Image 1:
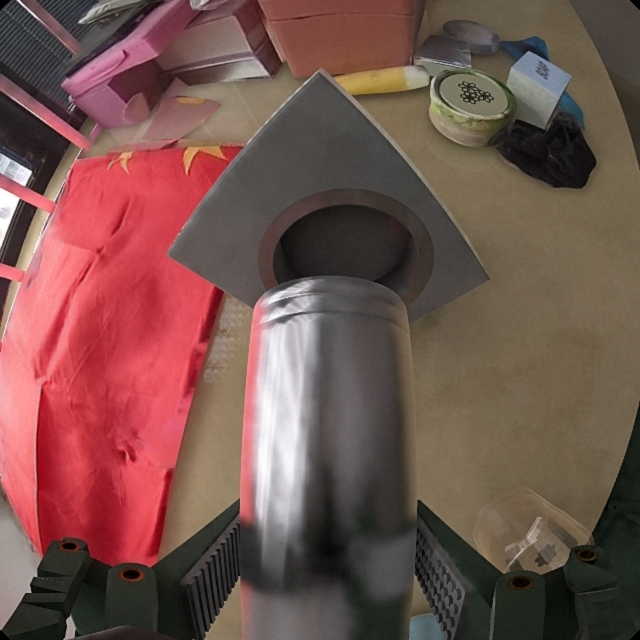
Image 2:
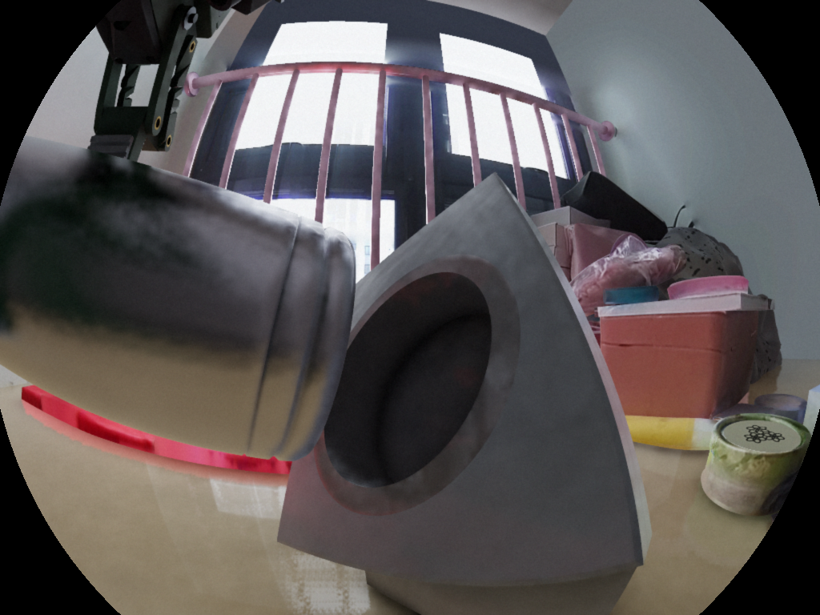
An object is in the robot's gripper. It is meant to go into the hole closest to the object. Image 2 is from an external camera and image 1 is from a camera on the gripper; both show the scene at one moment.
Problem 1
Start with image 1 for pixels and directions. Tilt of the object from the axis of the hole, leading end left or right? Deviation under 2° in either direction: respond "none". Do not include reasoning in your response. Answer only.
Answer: none

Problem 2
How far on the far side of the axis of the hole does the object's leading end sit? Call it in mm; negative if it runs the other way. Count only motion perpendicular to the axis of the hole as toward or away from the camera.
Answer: +5.6

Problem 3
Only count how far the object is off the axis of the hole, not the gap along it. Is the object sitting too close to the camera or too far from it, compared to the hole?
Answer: Too far

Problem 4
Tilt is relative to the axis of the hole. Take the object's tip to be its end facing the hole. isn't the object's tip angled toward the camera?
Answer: yes

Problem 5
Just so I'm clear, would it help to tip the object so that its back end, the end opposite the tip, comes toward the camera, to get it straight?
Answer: Yes

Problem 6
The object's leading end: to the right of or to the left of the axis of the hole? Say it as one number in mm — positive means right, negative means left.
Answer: -7.6

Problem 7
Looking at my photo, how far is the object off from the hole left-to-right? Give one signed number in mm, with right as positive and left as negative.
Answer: -7.6 mm
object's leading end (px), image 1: (330, 312)
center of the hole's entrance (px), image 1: (346, 269)
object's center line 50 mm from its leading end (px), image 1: (329, 435)
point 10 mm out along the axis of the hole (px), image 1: (347, 285)
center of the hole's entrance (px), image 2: (389, 368)
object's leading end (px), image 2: (312, 345)
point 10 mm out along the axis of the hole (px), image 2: (361, 352)
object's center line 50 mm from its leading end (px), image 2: (141, 296)
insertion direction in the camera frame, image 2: [0.70, 0.53, 0.47]
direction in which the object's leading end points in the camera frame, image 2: [0.82, 0.27, 0.50]
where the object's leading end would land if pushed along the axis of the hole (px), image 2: (368, 377)
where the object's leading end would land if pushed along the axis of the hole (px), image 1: (330, 279)

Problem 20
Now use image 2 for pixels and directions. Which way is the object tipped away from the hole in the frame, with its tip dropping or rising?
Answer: rising

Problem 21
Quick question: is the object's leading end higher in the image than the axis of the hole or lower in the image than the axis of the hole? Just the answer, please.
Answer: lower

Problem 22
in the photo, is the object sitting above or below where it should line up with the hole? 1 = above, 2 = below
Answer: 2
